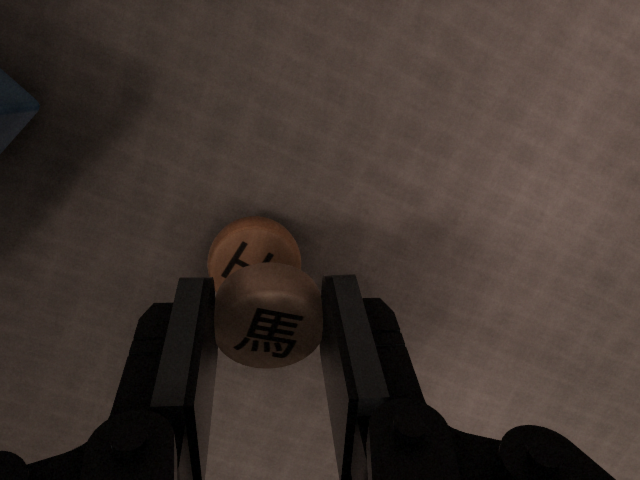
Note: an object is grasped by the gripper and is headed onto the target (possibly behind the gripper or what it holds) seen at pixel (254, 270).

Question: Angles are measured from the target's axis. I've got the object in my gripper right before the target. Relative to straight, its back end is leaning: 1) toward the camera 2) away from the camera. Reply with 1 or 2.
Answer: 2
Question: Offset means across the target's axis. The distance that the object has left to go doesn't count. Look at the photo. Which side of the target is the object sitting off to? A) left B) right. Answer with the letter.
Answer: B
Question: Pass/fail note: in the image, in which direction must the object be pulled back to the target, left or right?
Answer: Left
